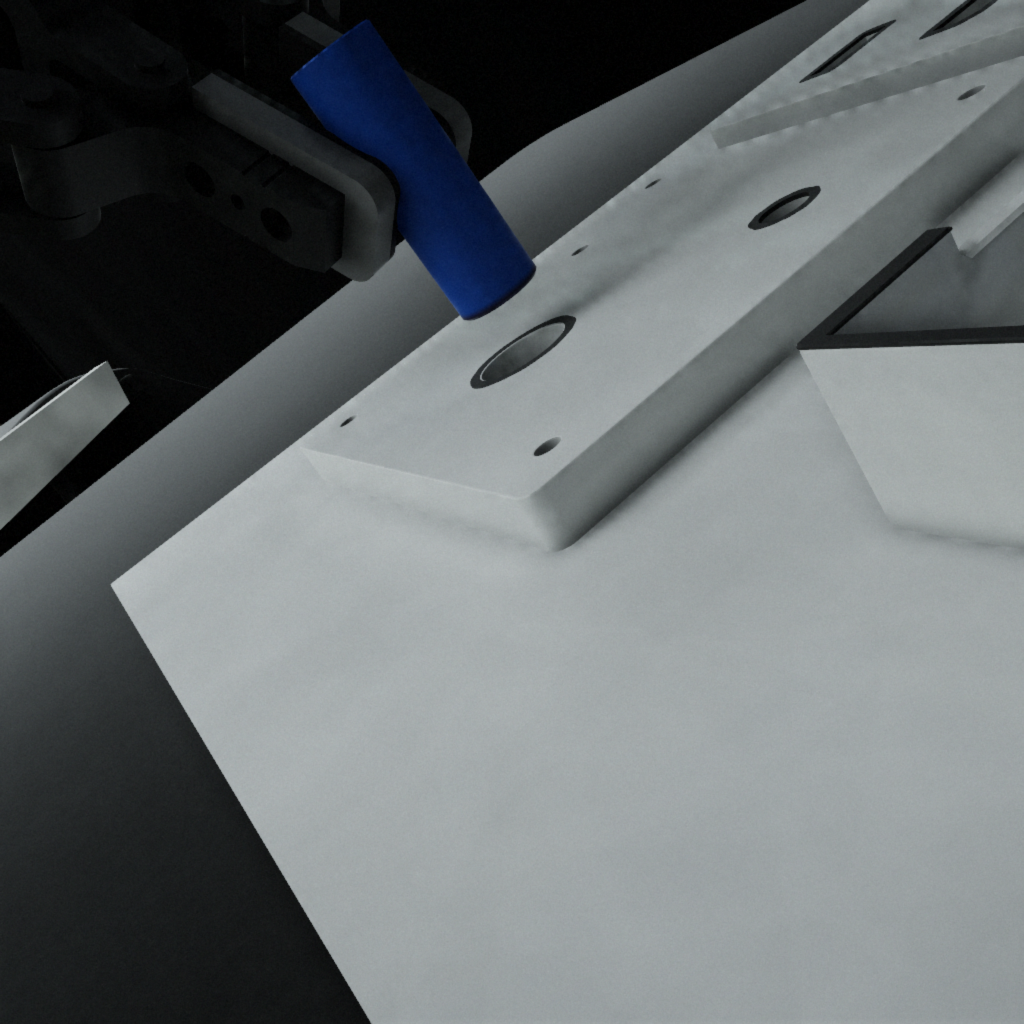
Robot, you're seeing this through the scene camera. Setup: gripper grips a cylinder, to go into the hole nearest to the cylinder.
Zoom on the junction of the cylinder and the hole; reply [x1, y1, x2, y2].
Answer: [170, 0, 720, 550]
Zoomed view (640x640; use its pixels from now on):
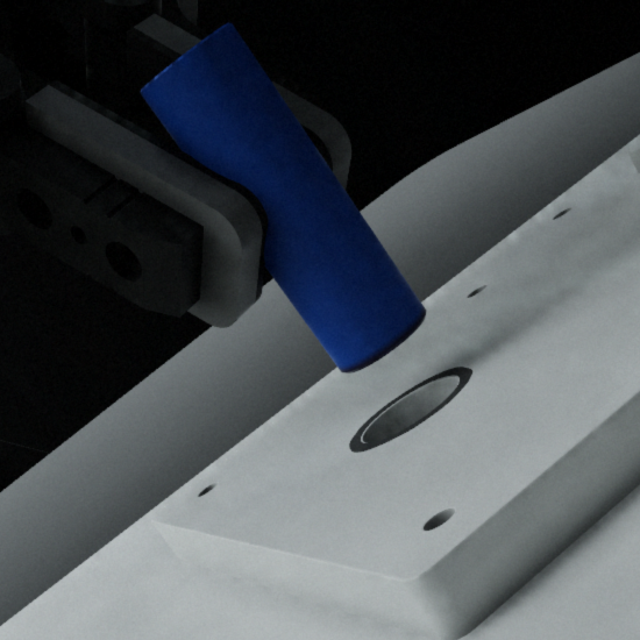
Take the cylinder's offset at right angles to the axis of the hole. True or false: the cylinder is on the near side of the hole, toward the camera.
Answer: False
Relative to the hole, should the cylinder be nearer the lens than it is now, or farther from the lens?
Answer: Nearer
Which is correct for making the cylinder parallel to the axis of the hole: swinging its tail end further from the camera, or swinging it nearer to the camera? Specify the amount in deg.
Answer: Further, 1 degree
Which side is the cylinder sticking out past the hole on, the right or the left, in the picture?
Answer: right
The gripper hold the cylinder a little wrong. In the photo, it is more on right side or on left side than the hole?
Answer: Right side
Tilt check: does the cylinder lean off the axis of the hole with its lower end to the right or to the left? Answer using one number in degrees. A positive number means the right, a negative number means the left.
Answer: 3
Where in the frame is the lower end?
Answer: (384, 343)
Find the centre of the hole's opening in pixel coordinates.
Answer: (409, 408)
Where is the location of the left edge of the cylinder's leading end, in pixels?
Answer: (342, 373)
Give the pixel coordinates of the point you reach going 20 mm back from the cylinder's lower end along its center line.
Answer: (307, 232)
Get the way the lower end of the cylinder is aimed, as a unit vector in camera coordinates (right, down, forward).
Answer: [0.57, 0.74, 0.36]
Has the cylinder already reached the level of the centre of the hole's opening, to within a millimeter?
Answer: No
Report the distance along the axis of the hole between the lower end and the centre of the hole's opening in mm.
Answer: 9 mm
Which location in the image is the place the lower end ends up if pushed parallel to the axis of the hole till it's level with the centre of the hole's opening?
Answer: (415, 391)
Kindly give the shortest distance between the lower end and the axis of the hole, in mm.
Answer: 8 mm
